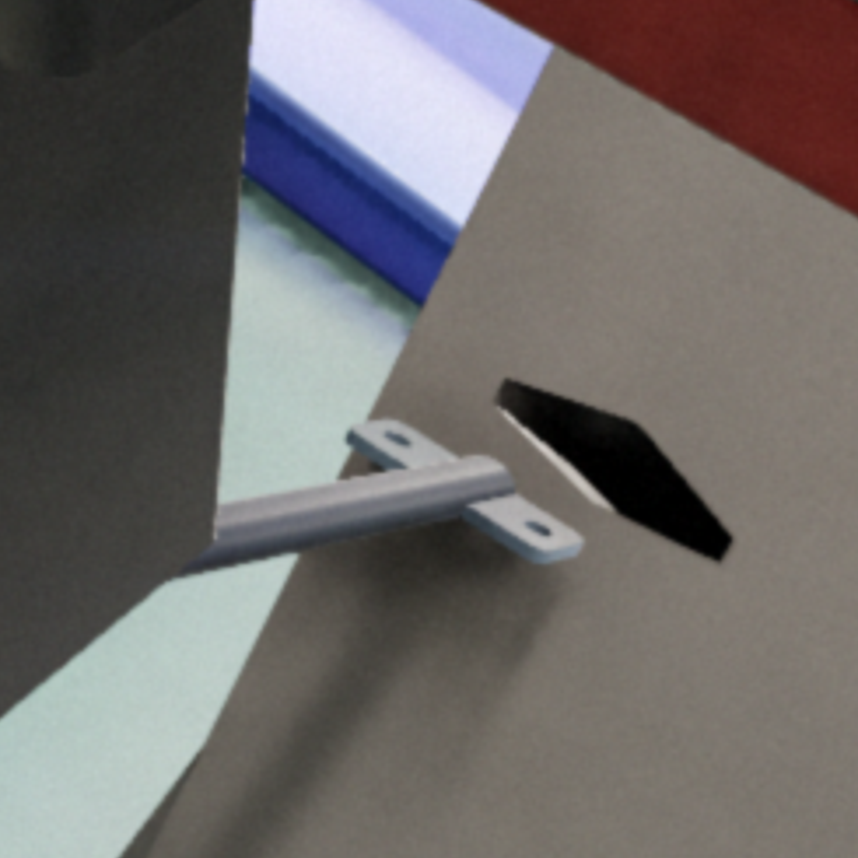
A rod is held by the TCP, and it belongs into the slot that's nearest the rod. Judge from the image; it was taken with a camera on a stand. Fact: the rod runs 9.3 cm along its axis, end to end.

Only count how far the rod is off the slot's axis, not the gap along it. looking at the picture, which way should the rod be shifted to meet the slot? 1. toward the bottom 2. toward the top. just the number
2
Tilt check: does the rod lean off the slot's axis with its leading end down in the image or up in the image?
up
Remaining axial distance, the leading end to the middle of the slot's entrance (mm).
2.4 mm
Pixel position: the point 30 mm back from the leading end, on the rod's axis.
(269, 526)
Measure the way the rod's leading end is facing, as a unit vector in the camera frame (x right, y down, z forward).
[0.42, -0.17, 0.89]
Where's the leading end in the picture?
(489, 481)
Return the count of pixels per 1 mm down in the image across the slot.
13.4
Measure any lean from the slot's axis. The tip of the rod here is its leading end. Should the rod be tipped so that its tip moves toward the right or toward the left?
Its tip should move toward the left.
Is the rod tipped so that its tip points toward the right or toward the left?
Its tip points toward the right.
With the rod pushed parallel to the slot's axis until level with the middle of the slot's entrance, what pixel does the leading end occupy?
(497, 486)
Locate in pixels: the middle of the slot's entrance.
(614, 462)
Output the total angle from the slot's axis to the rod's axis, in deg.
21°
